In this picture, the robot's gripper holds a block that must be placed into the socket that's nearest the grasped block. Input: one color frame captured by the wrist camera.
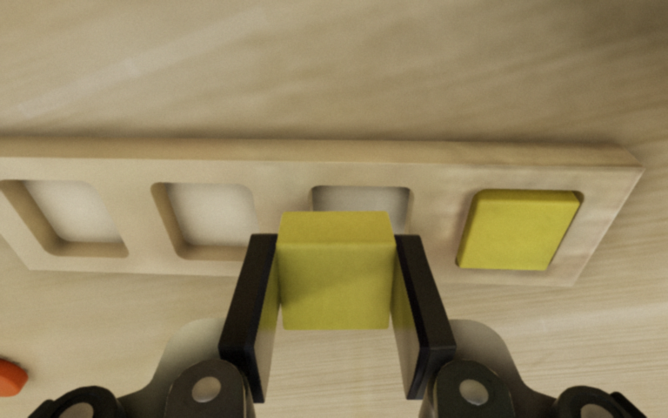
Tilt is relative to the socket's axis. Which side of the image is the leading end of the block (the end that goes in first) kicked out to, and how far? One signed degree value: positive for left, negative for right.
3.4°
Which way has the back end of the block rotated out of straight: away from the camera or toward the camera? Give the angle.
Toward the camera, 10.3°
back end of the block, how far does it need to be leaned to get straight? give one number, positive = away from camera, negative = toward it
+10.3°
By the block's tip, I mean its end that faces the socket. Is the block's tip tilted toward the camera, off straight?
No.
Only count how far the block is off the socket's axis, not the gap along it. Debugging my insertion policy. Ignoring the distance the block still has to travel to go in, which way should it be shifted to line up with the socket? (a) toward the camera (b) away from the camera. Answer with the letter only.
b
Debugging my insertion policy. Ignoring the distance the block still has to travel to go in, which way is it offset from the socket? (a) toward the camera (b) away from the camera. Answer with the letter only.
a
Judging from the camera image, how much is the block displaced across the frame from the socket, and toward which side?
7.5 mm toward the left
